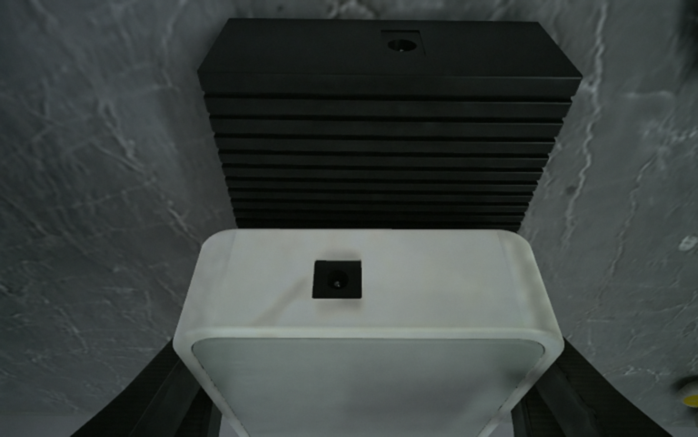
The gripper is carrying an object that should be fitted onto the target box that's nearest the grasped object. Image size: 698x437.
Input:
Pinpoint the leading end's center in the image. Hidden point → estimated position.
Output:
[362, 338]

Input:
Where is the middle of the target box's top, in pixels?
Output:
[371, 307]

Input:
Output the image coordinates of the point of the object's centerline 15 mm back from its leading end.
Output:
[362, 392]

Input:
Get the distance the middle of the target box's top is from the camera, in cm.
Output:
12.4 cm

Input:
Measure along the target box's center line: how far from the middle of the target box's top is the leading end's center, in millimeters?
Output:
6.2 mm

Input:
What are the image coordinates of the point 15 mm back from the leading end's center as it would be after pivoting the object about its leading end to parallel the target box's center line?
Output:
[362, 390]

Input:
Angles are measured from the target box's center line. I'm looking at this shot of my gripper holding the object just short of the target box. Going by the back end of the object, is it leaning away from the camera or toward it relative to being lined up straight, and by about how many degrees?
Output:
Away from the camera, 4.3°

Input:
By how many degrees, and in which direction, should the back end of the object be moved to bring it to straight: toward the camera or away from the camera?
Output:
4.3°, toward the camera

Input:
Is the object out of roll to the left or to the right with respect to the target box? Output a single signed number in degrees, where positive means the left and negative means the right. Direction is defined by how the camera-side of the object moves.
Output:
0.8

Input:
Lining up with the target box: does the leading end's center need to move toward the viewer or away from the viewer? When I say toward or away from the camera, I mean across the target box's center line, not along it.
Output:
Toward

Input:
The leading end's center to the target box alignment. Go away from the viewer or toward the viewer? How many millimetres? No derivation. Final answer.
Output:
6.8 mm toward

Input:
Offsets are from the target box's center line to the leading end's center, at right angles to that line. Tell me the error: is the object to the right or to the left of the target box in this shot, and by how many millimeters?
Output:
To the left, 2.9 millimeters
